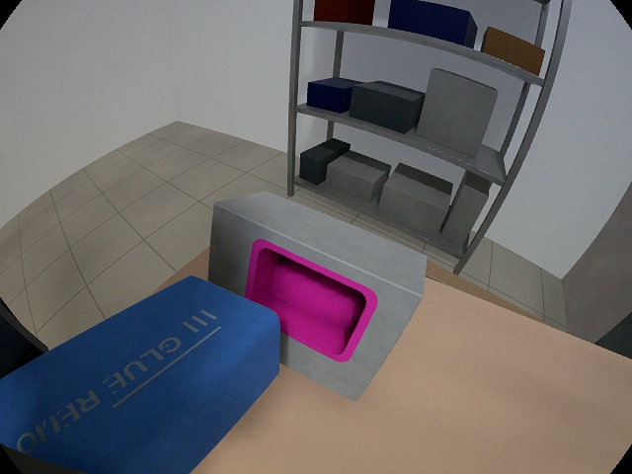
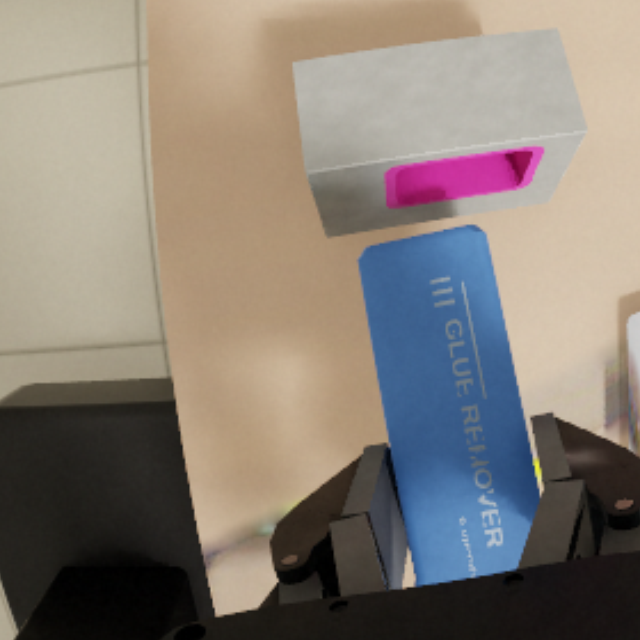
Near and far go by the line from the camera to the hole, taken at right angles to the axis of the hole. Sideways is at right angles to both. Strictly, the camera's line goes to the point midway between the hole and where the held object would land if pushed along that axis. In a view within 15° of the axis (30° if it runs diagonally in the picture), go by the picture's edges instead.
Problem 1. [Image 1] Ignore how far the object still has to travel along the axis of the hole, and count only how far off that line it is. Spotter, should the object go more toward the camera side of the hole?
Yes
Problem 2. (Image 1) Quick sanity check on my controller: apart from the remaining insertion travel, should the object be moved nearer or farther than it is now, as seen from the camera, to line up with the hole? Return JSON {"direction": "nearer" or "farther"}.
{"direction": "nearer"}
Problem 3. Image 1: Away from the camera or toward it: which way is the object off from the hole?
away
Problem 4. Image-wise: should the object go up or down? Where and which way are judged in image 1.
Down
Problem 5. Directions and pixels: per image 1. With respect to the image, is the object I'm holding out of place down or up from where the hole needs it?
up
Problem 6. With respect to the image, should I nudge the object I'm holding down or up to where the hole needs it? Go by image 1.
down
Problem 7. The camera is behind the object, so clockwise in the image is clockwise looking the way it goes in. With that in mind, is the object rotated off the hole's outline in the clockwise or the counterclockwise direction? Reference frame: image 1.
It's rotated off in the counterclockwise direction.
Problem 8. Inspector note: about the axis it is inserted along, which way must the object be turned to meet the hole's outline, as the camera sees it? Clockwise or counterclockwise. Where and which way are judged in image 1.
clockwise
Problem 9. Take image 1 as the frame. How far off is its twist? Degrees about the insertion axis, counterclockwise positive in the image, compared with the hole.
+10
